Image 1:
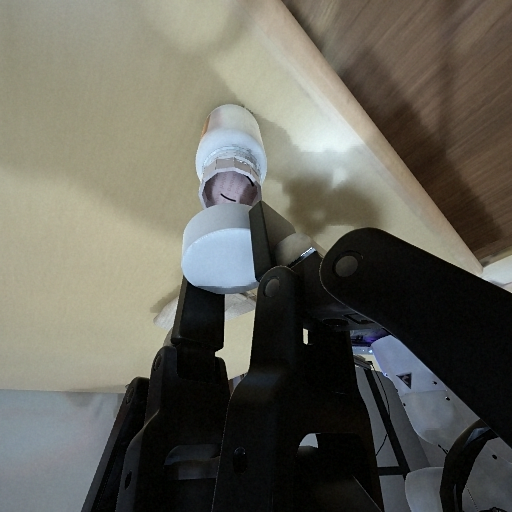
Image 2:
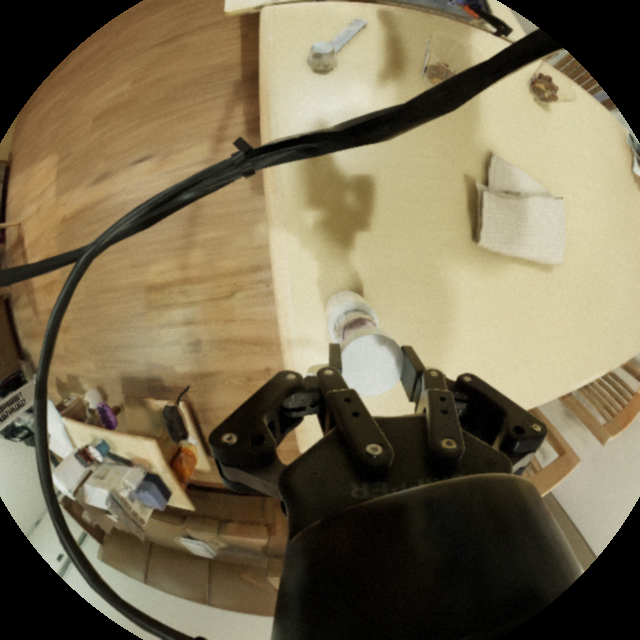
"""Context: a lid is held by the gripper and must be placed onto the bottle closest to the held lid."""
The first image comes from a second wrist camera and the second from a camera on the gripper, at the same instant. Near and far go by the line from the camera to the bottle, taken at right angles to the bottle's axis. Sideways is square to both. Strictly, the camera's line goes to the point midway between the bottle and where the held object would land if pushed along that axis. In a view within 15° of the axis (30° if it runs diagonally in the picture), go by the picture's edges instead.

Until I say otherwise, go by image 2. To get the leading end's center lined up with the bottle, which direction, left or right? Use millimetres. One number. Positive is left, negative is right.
0

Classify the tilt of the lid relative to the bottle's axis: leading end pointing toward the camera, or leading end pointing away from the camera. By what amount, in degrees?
5° away

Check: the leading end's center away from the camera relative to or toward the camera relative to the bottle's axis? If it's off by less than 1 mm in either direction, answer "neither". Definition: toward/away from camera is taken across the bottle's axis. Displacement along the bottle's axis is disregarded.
neither
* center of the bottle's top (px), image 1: (231, 198)
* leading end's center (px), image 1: (230, 241)
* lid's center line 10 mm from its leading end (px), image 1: (232, 256)
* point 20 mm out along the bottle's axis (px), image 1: (230, 219)
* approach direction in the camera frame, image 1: [-0.07, -0.75, 0.66]
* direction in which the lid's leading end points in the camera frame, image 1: [-0.17, -0.73, 0.66]
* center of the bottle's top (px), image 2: (360, 339)
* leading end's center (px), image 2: (368, 357)
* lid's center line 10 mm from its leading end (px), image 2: (370, 362)
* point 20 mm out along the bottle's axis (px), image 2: (364, 348)
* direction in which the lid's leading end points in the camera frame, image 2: [0.06, -0.22, 0.97]
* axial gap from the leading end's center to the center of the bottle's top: 37 mm
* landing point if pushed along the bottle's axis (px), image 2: (360, 339)
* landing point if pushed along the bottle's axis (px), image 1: (230, 198)
